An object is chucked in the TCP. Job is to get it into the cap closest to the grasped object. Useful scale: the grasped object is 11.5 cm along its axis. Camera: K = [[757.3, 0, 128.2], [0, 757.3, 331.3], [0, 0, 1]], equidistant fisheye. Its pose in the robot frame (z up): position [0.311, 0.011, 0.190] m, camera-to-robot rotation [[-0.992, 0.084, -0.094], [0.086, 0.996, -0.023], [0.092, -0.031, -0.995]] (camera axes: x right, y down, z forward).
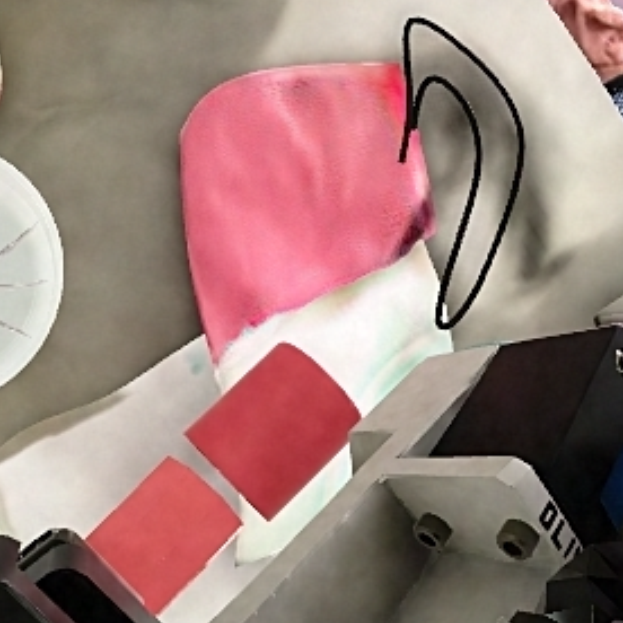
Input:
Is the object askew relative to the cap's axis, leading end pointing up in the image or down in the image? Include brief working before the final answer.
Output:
Leading end at (205,493)
20 mm back along its center line: (152,548)
If it were straight, that would be at (149,545)
The difference has a component of 3.7 px down in the image
At about 3.81 px/mm, that's 3.7 / 3.81 = 1.0 mm
Its rear end leans asin(1.0 / 20) = 3° that way, so its leading end points up in the image
So: Up
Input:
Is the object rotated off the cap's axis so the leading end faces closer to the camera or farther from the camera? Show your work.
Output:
If it were straight, the object would be seen about 92° from end-on
It's seen about 80° from end-on
Its rear end leans 92 - 80 = 12° closer to the camera, so its leading end points farther from the camera
So: Farther
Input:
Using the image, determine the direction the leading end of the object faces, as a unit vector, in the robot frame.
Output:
[-0.77, -0.61, -0.16]
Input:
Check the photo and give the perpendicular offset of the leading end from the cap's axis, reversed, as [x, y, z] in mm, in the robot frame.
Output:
[-1.5, 1.6, -5.3]
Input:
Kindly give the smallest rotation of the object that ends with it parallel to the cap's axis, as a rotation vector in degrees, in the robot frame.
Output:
[-7, 9, 0]
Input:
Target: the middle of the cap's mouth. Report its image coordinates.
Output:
(225,478)
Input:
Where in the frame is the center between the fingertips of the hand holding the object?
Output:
(92,594)
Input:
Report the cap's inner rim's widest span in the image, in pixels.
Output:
117 px
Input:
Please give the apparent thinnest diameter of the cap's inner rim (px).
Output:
1 px
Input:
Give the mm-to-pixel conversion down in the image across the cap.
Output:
3.7
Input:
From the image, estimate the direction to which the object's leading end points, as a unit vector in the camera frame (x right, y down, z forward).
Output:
[0.70, -0.67, 0.24]
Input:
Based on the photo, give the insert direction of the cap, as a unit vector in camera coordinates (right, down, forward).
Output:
[0.72, -0.69, 0.05]
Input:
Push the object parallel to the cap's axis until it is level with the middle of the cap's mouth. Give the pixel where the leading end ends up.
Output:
(223,475)
